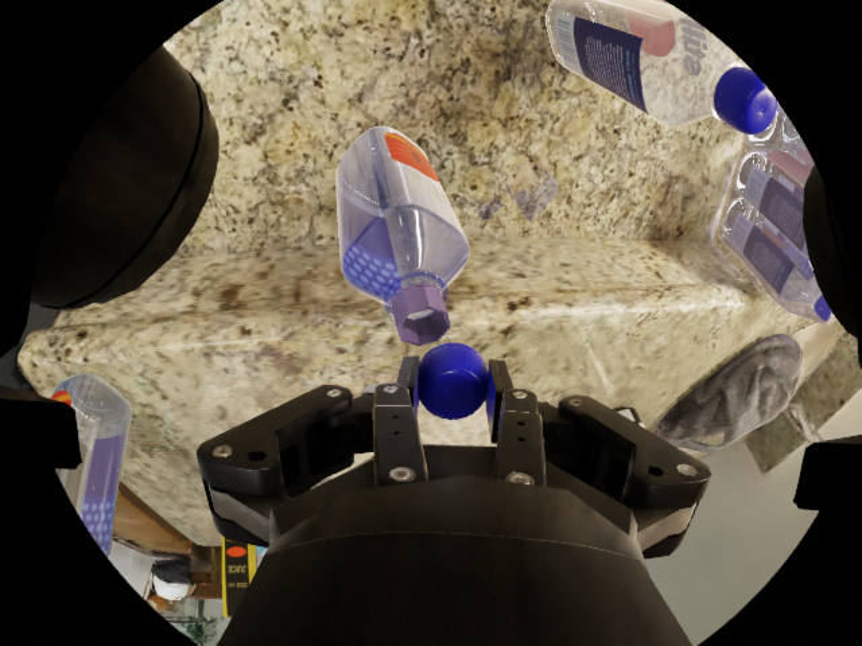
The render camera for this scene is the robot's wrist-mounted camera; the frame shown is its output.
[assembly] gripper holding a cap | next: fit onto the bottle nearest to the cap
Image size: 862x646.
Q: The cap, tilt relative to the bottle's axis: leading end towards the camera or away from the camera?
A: away
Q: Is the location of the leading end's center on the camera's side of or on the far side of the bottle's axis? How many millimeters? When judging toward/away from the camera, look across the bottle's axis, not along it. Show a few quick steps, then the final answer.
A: Leading end at x=452, y=370, bottle at x=424, y=327
Gap along the axis ≈ 20.5 mm
Pushed straight on, it lands at x=442, y=338
Its miss has a component of 15.3 px away from the camera
Scale that way ≈ 1.36 px/mm
Offset = 15.3 / 1.36 = 11.2 mm
=> far side, 11.2 mm
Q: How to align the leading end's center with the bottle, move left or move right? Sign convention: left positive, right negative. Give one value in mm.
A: 7.2
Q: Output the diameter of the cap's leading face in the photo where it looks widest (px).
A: 67 px
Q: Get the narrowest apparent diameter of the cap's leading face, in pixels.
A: 57 px
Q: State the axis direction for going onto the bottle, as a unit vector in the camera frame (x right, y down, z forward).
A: [-0.20, -0.71, 0.67]
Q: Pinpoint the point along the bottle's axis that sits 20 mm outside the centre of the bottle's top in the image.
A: x=432, y=359
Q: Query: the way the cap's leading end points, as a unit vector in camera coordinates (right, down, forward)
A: [0.04, -0.43, 0.90]
